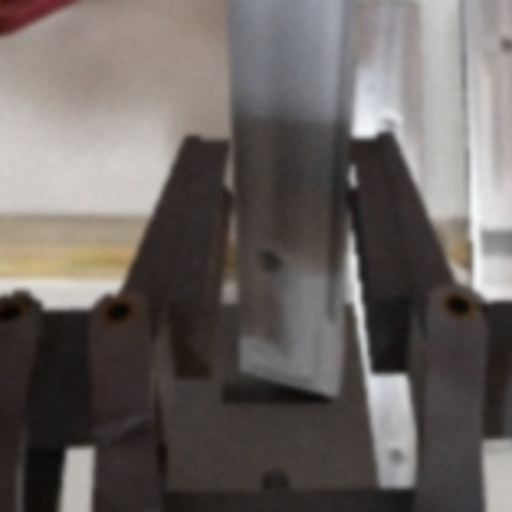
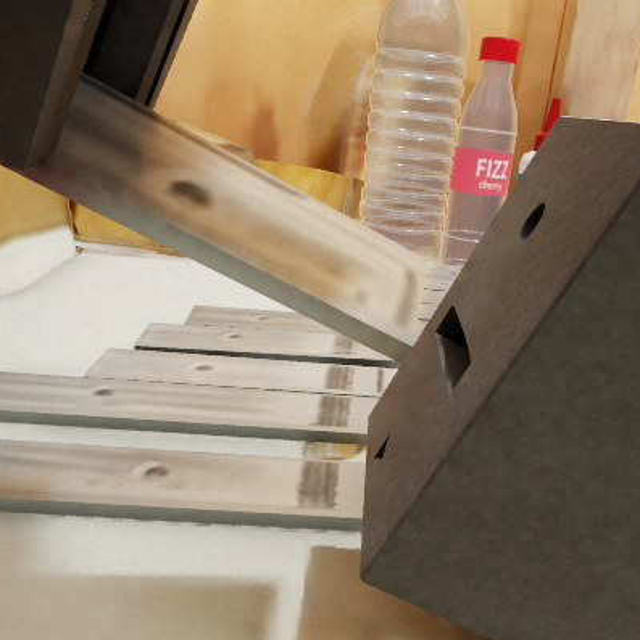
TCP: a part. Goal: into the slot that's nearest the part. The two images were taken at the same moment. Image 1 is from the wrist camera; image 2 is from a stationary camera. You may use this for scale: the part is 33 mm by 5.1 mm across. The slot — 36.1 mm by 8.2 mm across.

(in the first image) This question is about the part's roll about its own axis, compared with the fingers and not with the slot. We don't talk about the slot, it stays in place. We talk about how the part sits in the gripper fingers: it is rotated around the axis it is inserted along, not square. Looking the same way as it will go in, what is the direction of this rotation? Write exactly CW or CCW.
CW

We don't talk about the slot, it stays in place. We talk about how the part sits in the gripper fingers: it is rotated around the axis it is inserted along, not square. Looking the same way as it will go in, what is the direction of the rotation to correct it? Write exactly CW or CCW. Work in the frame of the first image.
CCW

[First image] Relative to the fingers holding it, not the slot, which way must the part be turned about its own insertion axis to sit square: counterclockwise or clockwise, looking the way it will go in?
Counterclockwise

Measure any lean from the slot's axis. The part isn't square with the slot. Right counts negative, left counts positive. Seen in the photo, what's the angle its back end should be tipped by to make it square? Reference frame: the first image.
-2°

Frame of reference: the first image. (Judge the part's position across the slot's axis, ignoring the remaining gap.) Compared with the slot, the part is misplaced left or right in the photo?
Right

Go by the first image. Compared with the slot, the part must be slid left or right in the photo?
Left

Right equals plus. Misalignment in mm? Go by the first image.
4.5 mm

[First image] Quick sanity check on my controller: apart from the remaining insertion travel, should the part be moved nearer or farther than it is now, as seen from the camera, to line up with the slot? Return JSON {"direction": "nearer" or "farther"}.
{"direction": "farther"}

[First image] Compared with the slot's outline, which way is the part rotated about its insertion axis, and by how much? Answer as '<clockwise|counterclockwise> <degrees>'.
clockwise 18
